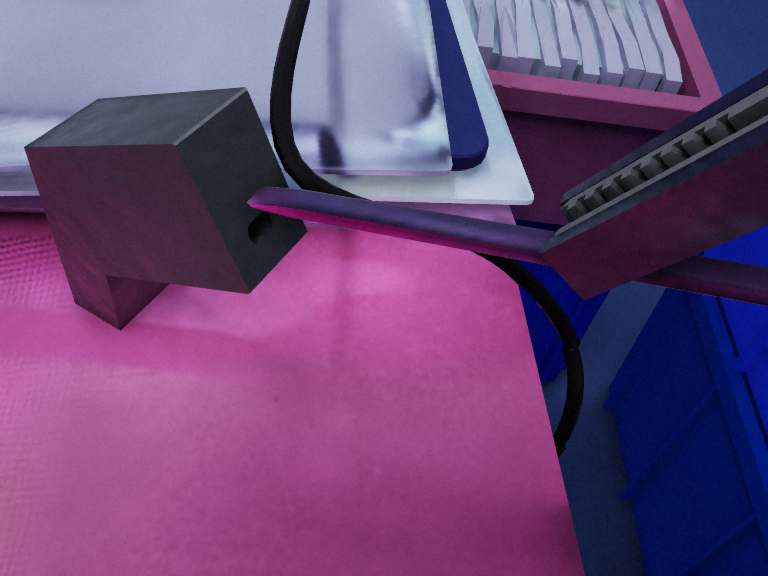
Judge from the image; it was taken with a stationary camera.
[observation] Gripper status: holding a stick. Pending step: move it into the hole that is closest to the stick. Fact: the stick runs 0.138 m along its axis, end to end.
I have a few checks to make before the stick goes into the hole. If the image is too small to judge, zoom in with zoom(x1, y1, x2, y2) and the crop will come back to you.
zoom(190, 80, 380, 270)
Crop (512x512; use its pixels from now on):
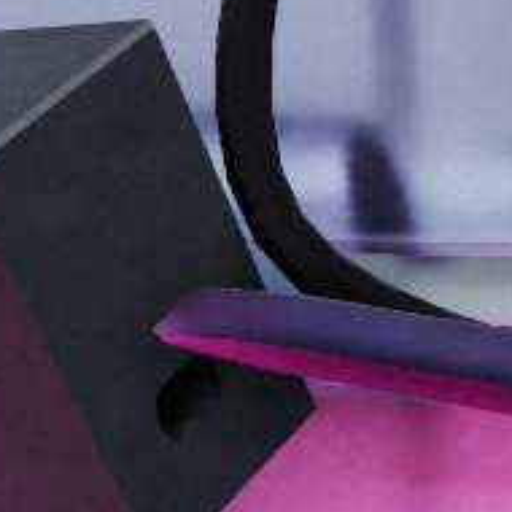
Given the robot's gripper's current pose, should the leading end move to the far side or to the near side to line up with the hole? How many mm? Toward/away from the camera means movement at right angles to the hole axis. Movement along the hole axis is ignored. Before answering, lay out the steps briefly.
Leading end at [173, 312], hole at [189, 397]
Gap along the axis ≈ 2.0 mm
Pushed straight in, it lands at [156, 312]
Its miss has a component of 36.4 px to the near side
Scale that way ≈ 8.17 px/mm
Offset = 36.4 / 8.17 = 4.5 mm
Answer: 4.5 mm to the far side
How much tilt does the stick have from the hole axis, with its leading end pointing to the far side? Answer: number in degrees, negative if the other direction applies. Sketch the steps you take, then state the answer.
Leading end at [173, 312]
20 mm back along its center line: [380, 348]
If it were straight, that would be at [359, 318]
The difference has a component of 26.2 px to the far side
At about 7.8 px/mm, that's 26.2 / 7.8 = 3.4 mm
Its rear end leans asin(3.4 / 20) = 10° that way, so its leading end points to the near side
Answer: -10
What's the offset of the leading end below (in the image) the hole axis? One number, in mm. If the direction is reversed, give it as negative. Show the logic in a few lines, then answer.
Leading end at [173, 312], hole at [189, 397]
Gap along the axis ≈ 2.0 mm
Pushed straight in, it lands at [156, 312]
Its miss has a component of 83.8 px toward the top of the picture
Scale that way ≈ 11.67 px/mm
Offset = 83.8 / 11.67 = 7.2 mm
Answer: -7.2
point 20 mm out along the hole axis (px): [370, 409]
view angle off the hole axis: 47°
